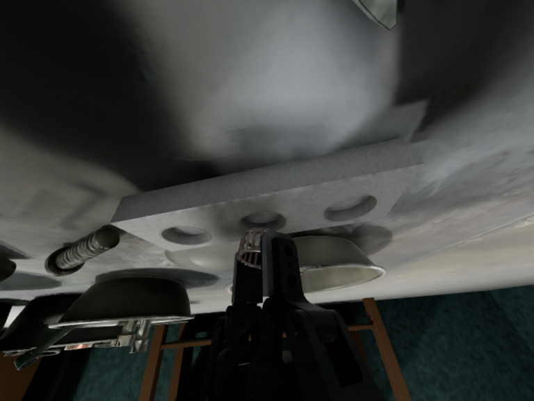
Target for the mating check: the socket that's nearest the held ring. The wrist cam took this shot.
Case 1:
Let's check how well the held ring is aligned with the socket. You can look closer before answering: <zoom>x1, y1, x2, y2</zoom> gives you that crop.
<zoom>220, 200, 320, 300</zoom>
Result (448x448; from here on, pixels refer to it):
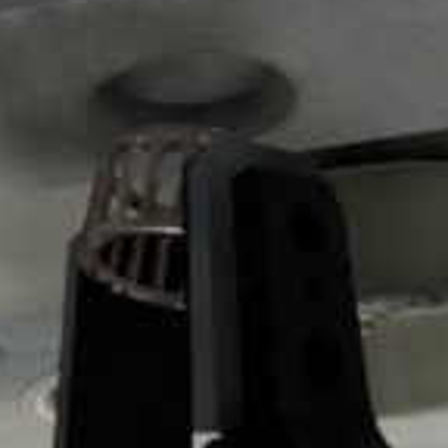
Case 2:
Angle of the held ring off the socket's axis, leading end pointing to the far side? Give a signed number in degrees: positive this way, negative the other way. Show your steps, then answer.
Leading end at [194, 173]
10 mm back along its center line: [186, 228]
If it were straight, that would be at [198, 230]
The difference has a component of 2.0 px to the near side
At about 1.96 px/mm, that's 2.0 / 1.96 = 1.0 mm
Its back end leans asin(1.0 / 10) = 6° that way, so its leading end points to the far side
Answer: 6
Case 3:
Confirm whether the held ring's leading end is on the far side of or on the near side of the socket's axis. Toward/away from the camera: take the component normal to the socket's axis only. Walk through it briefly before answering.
Leading end at [194, 173], socket at [193, 108]
Gap along the axis ≈ 11.6 mm
Pushed straight in, it lands at [190, 113]
Its miss has a component of 5.0 px to the far side
Scale that way ≈ 2.49 px/mm
Offset = 5.0 / 2.49 = 2.0 mm
Answer: Far side
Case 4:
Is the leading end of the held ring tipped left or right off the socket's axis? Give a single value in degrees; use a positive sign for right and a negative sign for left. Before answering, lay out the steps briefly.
Leading end at [194, 173]
10 mm back along its center line: [186, 228]
If it were straight, that would be at [198, 230]
The difference has a component of 11.4 px left
At about 6.02 px/mm, that's 11.4 / 6.02 = 1.9 mm
Its back end leans asin(1.9 / 10) = 11° that way, so its leading end points right
Answer: 11
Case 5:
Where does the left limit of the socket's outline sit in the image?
[87, 115]
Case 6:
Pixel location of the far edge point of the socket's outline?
[195, 151]
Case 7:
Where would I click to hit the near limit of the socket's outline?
[189, 54]
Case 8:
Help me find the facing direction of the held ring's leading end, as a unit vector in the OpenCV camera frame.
[0.12, -0.76, 0.64]
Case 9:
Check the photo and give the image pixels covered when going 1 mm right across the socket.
5.5
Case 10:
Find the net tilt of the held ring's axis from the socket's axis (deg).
12°
